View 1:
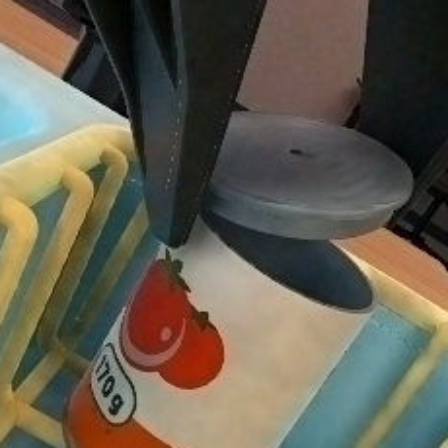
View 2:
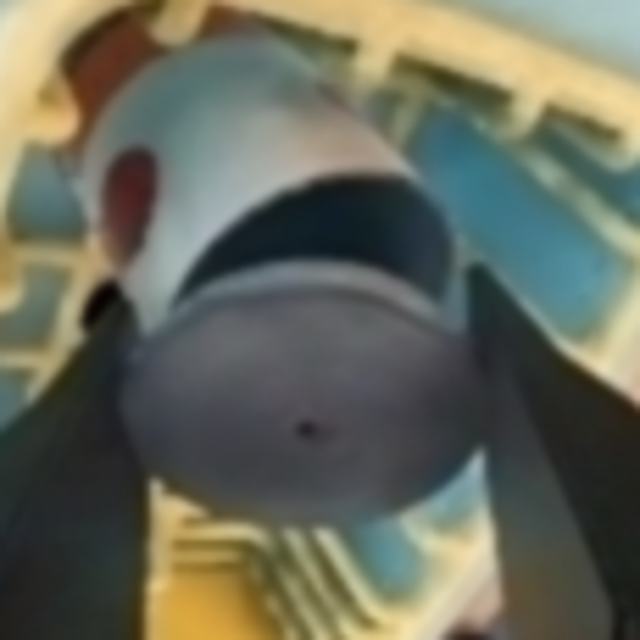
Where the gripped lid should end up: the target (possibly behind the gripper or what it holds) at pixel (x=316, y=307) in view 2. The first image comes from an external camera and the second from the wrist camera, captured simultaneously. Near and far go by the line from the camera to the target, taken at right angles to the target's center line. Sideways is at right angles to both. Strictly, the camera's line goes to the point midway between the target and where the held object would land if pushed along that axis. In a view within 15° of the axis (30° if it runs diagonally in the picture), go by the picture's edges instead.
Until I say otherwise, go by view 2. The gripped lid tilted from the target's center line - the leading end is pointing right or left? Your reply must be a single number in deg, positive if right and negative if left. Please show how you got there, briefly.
Leading end at (305, 382)
10 mm back along its center line: (307, 443)
If it were straight, that would be at (340, 436)
The difference has a component of 31.2 px left
At about 8.29 px/mm, that's 31.2 / 8.29 = 3.8 mm
Its back end leans asin(3.8 / 10) = 22° that way, so its leading end points right
=> 22

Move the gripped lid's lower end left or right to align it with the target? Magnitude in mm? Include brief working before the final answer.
Leading end at (305, 382), target at (316, 307)
Gap along the axis ≈ 11.7 mm
Pushed straight in, it lands at (268, 325)
Its miss has a component of 49.3 px left
Scale that way ≈ 7.41 px/mm
Offset = 49.3 / 7.41 = 6.7 mm
=> right, 6.7 mm
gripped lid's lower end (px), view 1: (289, 186)
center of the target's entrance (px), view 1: (286, 245)
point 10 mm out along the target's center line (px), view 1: (312, 205)
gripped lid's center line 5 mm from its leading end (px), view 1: (294, 163)
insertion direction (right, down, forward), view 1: [-0.52, 0.82, 0.23]
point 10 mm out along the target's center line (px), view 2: (349, 354)
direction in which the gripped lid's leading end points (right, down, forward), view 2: [0.09, -0.69, 0.72]
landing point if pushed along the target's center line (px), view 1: (259, 235)
